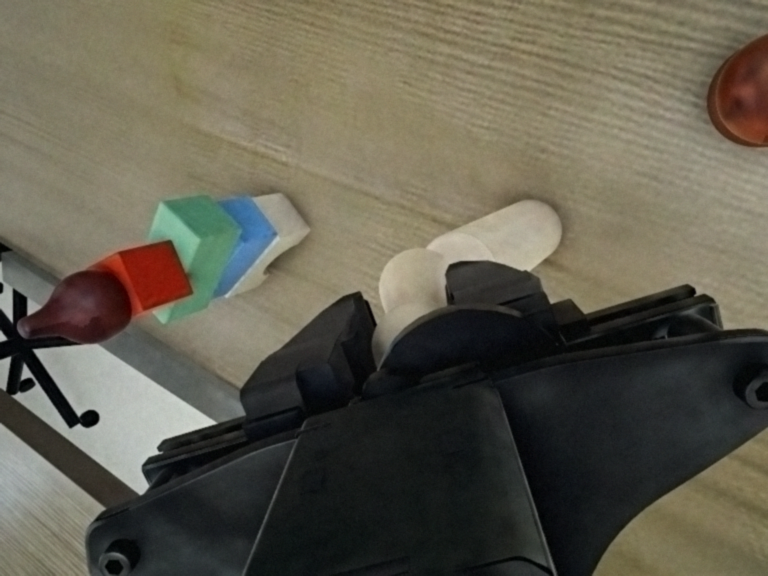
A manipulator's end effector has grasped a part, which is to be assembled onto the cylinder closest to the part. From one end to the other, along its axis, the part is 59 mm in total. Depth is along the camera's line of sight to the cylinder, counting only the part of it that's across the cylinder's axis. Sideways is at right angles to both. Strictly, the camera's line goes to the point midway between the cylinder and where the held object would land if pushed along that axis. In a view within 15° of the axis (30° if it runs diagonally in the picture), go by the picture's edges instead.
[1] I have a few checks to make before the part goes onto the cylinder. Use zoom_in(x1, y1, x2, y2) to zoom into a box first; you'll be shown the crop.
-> zoom_in(280, 110, 540, 370)
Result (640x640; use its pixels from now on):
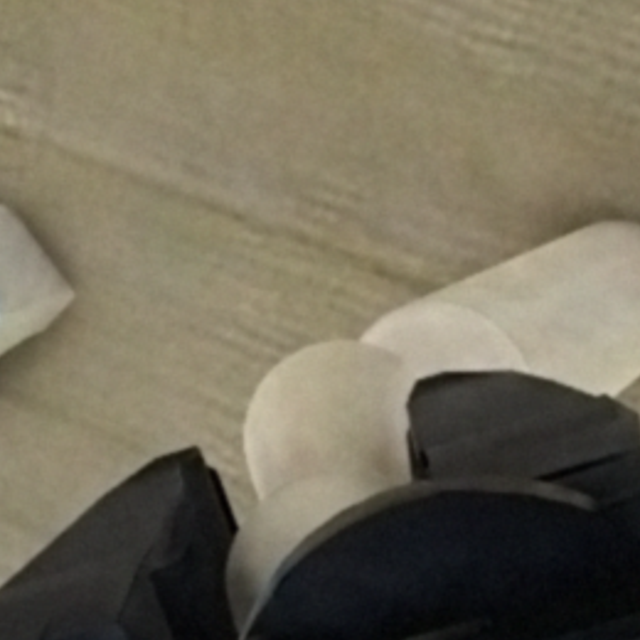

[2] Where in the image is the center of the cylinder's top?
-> [433, 406]

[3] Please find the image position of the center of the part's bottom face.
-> [343, 435]

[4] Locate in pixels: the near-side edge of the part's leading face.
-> [423, 377]

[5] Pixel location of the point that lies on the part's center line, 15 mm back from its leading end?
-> [343, 472]

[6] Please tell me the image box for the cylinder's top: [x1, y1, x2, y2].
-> [340, 304, 533, 506]

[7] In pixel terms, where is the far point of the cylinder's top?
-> [355, 452]

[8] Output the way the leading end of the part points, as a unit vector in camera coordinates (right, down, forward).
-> [0.06, -0.27, 0.96]

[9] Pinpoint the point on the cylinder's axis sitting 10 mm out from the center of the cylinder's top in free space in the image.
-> [403, 424]

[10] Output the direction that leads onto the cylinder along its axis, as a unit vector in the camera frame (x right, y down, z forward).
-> [0.50, -0.26, 0.83]

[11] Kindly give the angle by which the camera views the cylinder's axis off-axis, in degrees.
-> 27.1 degrees

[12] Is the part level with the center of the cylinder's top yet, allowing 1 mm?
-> no

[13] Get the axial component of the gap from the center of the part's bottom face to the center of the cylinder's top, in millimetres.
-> 29.0 mm

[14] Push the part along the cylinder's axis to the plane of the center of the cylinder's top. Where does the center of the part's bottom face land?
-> [436, 383]

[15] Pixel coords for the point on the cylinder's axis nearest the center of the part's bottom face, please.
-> [340, 462]

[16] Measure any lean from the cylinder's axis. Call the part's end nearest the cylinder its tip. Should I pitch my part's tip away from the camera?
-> No.

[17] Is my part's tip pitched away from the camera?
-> Yes.

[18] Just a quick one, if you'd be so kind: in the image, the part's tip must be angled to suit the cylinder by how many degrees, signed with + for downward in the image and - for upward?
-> +13.8°

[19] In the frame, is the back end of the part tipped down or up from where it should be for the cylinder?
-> down
